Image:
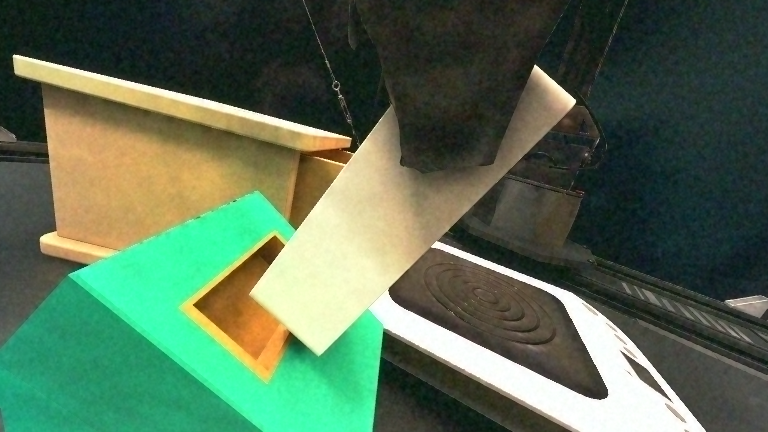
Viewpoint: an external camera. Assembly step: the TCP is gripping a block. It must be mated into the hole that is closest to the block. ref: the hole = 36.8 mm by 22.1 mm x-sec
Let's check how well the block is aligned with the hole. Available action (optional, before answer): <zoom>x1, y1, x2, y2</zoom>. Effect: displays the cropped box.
<zoom>140, 22, 550, 432</zoom>
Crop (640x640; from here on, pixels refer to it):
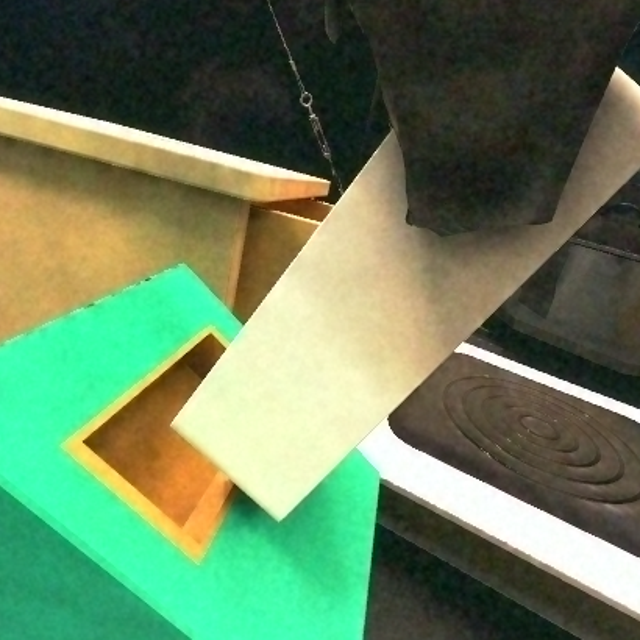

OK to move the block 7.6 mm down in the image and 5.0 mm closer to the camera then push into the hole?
No. That move goes the wrong way. Swing the block's back end 11.7 degrees down in the image and 4.3 degrees farther from the camera, pivoting on its leading end. Turn it 9.5 degrees counterclockwise, as seen from its back end. Shift the block 7.6 mm up in the image and 5.0 mm closer to the camera. Then slide it straight in.

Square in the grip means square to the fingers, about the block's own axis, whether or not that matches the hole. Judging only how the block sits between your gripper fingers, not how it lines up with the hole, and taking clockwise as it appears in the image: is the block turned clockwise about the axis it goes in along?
Yes

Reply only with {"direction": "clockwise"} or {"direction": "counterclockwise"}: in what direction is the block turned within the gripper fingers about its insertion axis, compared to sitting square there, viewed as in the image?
{"direction": "clockwise"}

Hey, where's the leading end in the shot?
(275, 418)

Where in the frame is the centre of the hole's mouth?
(206, 417)

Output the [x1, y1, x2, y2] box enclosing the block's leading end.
[165, 348, 345, 528]

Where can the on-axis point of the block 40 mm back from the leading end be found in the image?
(414, 260)

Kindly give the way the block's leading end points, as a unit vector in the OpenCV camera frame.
[-0.63, 0.71, 0.32]

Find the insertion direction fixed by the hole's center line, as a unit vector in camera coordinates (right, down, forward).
[-0.78, 0.57, 0.26]

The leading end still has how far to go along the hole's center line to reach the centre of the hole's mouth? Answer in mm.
8.1 mm

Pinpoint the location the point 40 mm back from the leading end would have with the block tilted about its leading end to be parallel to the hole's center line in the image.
(450, 297)

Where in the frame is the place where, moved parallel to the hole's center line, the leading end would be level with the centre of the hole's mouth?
(245, 439)

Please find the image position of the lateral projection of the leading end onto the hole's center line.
(237, 394)
